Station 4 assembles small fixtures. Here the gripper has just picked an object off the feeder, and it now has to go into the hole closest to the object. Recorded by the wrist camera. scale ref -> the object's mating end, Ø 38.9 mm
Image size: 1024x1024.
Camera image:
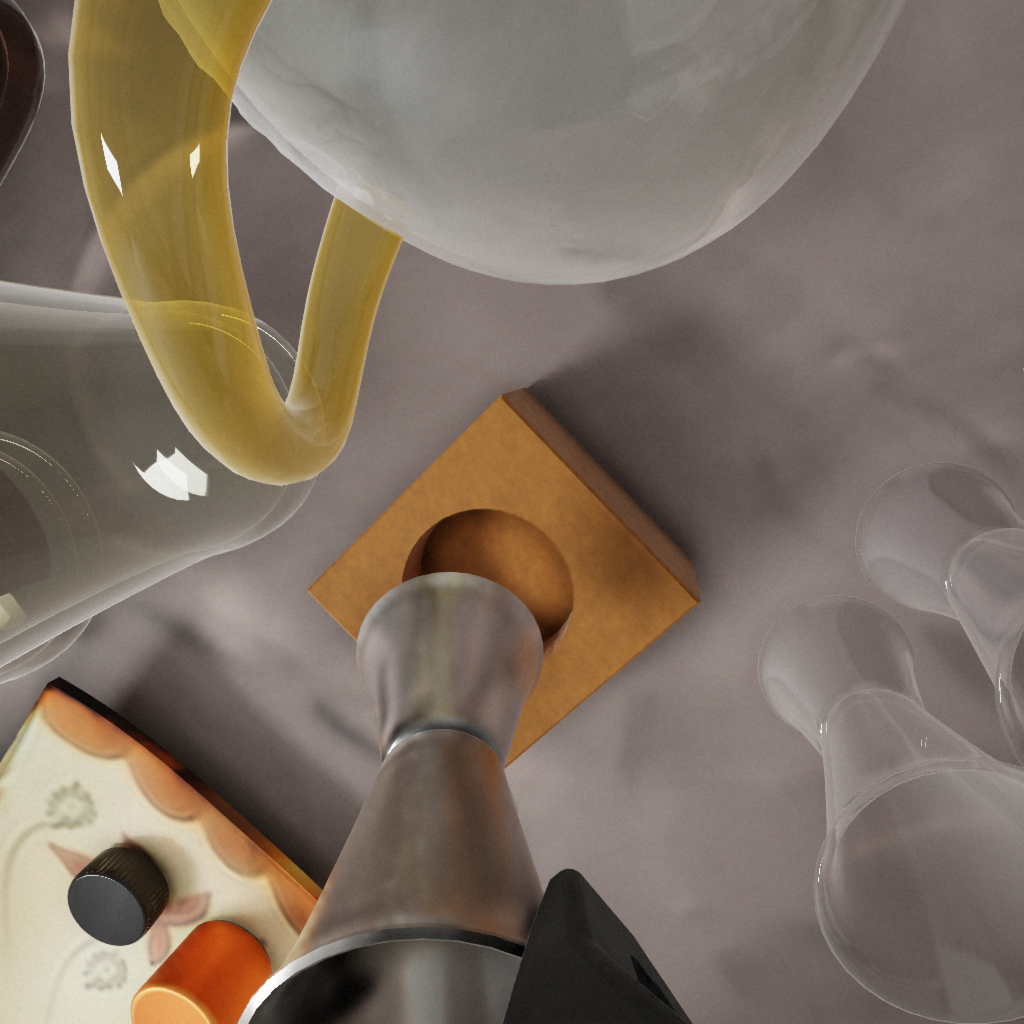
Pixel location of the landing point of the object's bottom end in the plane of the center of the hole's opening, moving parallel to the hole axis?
(482, 606)
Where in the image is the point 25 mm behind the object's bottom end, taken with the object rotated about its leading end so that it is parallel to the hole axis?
(418, 701)
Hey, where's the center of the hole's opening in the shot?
(486, 594)
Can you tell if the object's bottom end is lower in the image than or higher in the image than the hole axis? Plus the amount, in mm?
3.0 mm lower
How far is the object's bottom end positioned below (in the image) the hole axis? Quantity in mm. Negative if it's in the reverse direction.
3.0
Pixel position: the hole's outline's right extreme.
(573, 598)
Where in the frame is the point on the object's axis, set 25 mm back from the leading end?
(445, 727)
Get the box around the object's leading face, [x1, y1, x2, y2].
[356, 570, 543, 731]
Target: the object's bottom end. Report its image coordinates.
(450, 654)
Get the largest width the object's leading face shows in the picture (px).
187
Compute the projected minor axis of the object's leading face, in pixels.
160
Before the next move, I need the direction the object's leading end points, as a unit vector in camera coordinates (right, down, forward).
[-0.03, -0.39, 0.92]
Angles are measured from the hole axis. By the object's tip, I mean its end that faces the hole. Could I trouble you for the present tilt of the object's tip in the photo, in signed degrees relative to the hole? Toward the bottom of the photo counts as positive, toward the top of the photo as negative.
-12°
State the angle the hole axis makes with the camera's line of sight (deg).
19
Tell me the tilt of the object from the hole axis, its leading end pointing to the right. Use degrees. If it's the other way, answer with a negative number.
-11
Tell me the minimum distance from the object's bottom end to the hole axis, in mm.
3.1
